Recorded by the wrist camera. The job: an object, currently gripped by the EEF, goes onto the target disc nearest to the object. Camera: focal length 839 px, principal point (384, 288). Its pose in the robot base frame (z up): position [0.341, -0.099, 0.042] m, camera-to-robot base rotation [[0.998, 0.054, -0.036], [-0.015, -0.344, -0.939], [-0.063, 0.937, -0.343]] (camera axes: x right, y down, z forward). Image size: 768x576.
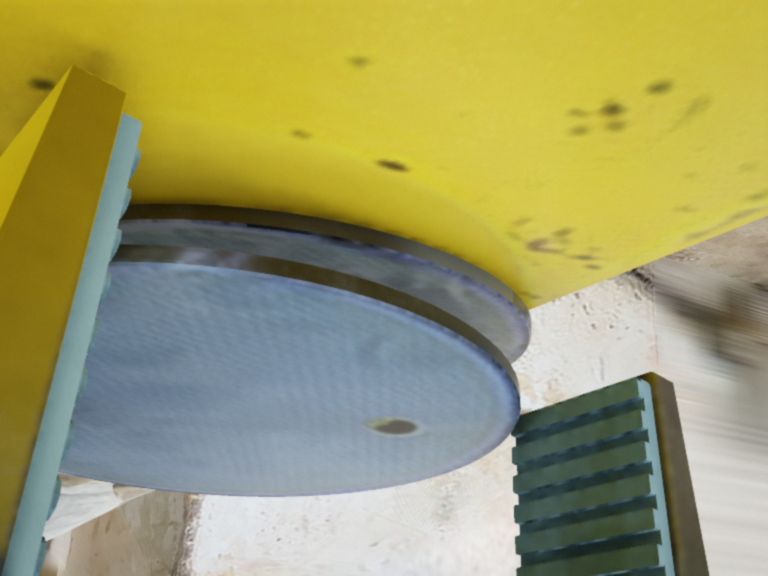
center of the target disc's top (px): (260, 333)
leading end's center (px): (214, 402)
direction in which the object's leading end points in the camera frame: [0.02, -0.88, 0.48]
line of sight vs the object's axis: 70°
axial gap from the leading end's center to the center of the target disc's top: 14 mm
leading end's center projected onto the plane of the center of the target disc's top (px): (227, 308)
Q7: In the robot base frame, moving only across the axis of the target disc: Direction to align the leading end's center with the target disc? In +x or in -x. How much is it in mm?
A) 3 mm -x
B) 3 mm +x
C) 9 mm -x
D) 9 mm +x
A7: B
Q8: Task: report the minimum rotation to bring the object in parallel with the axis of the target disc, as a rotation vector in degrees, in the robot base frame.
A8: [9, -3, 0]
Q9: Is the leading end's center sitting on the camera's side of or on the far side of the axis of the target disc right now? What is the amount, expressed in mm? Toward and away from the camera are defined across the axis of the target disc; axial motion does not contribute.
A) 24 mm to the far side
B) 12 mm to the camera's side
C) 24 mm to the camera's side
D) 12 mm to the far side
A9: B
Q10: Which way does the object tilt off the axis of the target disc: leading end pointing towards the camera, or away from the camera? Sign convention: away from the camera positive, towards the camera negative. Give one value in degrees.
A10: 9
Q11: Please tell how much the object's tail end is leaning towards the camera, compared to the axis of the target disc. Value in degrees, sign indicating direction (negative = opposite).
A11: 9
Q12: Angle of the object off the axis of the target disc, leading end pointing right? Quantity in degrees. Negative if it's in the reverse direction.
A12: -1
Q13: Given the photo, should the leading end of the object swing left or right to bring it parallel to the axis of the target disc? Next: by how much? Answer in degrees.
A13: 1° right
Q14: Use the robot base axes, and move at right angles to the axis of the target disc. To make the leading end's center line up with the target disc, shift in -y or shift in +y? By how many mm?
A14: 12 mm -y
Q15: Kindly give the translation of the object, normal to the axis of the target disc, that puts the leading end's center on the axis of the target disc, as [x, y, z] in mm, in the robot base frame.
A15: [3.2, -12.5, 0.0]
